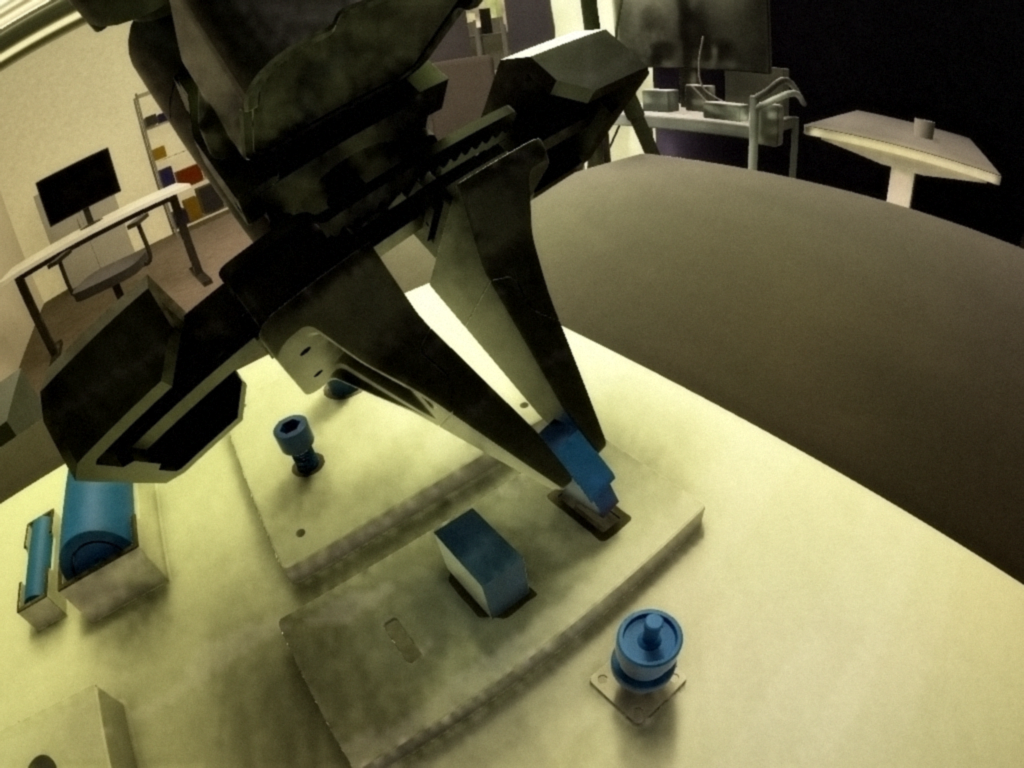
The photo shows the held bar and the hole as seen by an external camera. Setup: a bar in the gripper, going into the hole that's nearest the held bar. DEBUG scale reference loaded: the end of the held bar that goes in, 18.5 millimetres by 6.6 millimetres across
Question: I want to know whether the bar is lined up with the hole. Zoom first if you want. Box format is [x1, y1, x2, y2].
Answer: [520, 390, 690, 560]
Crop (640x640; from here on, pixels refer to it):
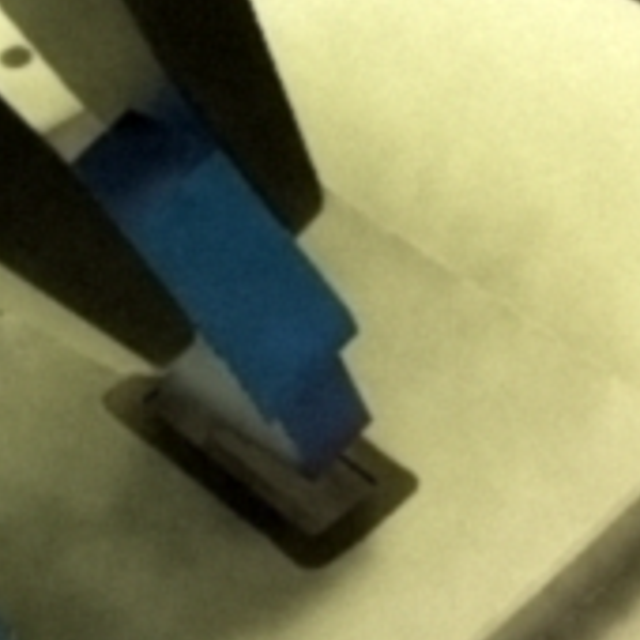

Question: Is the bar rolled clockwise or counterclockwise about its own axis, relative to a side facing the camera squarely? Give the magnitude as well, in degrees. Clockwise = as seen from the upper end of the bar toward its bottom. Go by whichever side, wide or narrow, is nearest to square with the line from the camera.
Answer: counterclockwise, 22.7°

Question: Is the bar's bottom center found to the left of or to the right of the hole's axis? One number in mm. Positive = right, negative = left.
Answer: 0

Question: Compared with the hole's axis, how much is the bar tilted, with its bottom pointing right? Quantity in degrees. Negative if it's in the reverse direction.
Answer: 19.6

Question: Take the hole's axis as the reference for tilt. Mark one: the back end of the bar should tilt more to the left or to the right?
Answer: right

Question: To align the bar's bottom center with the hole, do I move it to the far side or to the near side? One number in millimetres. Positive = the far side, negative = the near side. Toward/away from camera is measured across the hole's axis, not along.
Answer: -1
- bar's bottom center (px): [260, 403]
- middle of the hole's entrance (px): [258, 441]
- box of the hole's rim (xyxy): [138, 351, 382, 539]
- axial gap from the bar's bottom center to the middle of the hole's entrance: 4 mm
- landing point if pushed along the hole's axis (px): [261, 435]
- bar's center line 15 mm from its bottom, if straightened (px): [259, 265]
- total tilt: 19.6°
